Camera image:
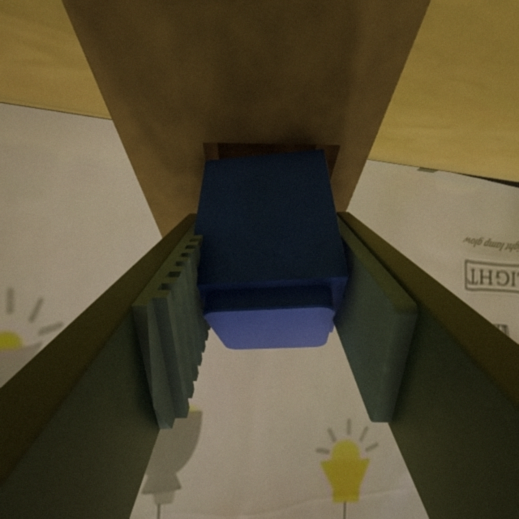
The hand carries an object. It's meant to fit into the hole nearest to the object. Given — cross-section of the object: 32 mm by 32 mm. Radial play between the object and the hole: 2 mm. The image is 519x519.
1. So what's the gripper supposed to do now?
Turn the object 8 degrees clockwise, as seen from its rear end. Then push it straight in.

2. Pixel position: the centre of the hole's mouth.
(268, 194)

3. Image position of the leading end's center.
(268, 197)

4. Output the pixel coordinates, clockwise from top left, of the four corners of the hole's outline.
(202, 142), (340, 145), (315, 231), (216, 230)

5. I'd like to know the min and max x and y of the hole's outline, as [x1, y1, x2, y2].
[202, 142, 340, 231]

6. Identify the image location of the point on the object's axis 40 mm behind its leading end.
(271, 318)

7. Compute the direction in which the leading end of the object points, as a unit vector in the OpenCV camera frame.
[0.00, -0.84, 0.55]

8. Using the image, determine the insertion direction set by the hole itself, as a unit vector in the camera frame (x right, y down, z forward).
[0.00, -0.84, 0.55]

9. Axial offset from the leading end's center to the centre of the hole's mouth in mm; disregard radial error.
0.7 mm

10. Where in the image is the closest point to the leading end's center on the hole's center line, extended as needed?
(268, 196)

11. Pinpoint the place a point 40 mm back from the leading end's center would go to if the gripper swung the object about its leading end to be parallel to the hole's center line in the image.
(272, 318)

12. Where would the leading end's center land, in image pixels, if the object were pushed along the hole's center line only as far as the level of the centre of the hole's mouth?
(268, 196)
